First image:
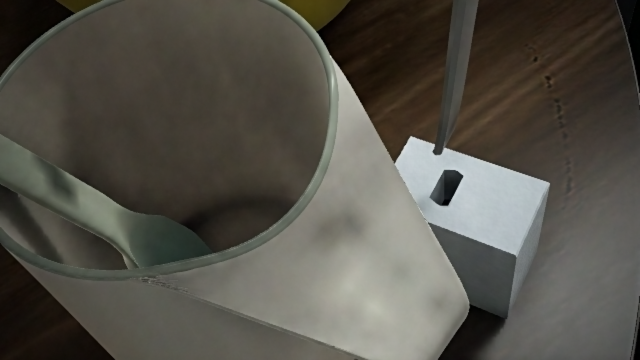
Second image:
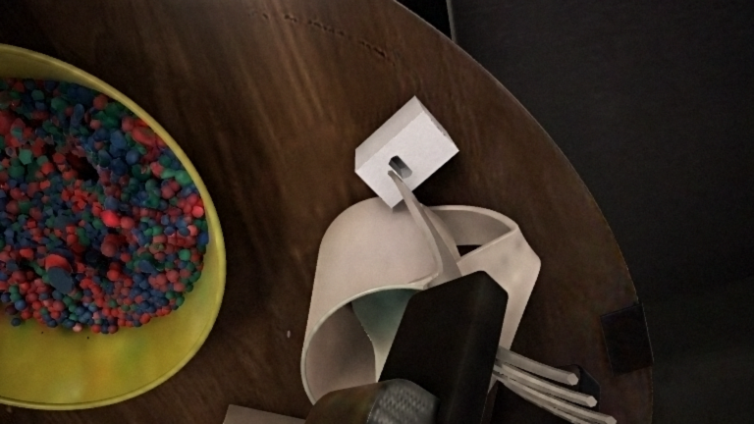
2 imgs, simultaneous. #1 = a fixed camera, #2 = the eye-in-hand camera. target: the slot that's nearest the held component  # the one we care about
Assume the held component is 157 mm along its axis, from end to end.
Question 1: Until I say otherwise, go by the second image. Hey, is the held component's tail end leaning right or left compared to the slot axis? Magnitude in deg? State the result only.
6 degrees right

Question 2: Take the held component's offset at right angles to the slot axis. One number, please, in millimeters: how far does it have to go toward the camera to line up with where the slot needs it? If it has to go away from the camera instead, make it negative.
-1.3 mm

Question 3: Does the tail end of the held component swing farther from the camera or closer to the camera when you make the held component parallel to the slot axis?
farther

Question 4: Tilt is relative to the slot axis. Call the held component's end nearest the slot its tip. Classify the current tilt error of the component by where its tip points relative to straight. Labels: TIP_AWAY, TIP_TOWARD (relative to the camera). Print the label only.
TIP_AWAY

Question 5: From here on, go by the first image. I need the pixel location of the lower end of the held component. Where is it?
(443, 142)

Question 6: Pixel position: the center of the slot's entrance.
(446, 187)

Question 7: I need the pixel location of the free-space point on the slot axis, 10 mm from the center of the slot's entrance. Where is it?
(446, 166)

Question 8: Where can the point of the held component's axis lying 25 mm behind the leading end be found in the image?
(451, 84)

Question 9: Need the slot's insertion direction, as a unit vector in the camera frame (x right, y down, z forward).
[0.14, 0.57, 0.81]

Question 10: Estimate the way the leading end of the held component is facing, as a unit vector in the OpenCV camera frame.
[0.06, 0.51, 0.86]

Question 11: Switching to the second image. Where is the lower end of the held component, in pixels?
(395, 177)

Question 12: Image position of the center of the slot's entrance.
(400, 167)

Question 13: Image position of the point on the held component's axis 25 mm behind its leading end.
(405, 195)

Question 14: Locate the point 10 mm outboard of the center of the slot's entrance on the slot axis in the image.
(402, 174)

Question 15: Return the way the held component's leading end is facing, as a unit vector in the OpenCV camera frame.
[-0.13, -0.33, 0.93]

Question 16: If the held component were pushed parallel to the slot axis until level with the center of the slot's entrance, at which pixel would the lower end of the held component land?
(393, 166)

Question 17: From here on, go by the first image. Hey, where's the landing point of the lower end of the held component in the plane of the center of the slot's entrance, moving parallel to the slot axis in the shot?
(443, 177)

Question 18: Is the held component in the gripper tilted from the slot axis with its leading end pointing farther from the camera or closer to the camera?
farther

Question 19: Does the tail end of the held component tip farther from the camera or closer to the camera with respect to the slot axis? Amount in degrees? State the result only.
4 degrees closer
